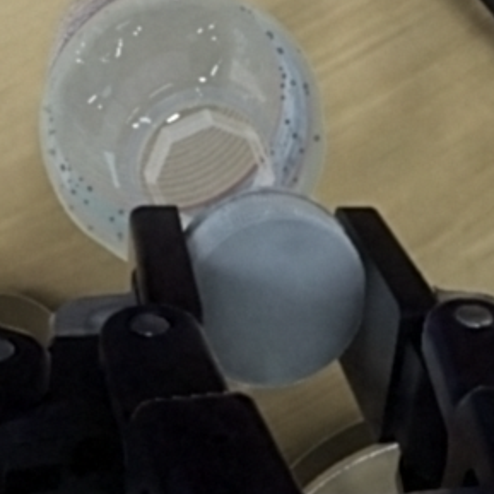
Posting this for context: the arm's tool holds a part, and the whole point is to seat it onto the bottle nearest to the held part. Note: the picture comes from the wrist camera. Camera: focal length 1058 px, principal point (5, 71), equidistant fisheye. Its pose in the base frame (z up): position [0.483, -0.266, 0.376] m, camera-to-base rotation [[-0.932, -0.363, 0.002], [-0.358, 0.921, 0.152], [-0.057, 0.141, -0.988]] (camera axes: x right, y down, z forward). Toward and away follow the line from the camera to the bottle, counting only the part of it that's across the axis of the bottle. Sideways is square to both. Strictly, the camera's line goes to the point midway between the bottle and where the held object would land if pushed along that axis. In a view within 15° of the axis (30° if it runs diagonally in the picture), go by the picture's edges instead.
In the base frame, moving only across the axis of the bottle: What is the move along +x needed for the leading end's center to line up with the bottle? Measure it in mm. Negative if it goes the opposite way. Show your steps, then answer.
Move right ≈ 0.3 mm, along [-0.63, -0.78, 0.00]
Move to the far side ≈ -7.6 mm, along [-0.78, 0.63, 0.00]
x: 0.3 × -0.63 + -7.6 × -0.78 = 5.7 mm
Answer: 5.7
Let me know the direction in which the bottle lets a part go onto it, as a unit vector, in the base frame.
[0.00, 0.00, -1.00]
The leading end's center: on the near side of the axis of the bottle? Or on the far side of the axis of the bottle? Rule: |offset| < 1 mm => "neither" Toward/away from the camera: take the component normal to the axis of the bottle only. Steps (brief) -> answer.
Leading end at (261, 276), bottle at (211, 181)
Gap along the axis ≈ 33.3 mm
Pushed straight on, it lands at (229, 216)
Its miss has a component of 39.7 px to the far side
Scale that way ≈ 5.24 px/mm
Offset = 39.7 / 5.24 = 7.6 mm
Answer: far side
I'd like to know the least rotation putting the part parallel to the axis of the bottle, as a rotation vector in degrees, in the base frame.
[0, 0, 0]
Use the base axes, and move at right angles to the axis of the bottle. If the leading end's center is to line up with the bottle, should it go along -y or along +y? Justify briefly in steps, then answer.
Move right ≈ 0.3 mm, along [-0.63, -0.78, 0.00]
Move to the far side ≈ -7.6 mm, along [-0.78, 0.63, 0.00]
y: 0.3 × -0.78 + -7.6 × 0.63 = -5.0 mm
Answer: -y
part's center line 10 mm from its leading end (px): (273, 298)
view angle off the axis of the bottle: 16 degrees
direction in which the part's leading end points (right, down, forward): [0.05, -0.13, 0.99]
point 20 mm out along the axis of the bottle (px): (228, 210)
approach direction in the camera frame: [0.06, -0.14, 0.99]
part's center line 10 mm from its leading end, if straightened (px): (273, 298)
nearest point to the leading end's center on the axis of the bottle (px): (241, 234)
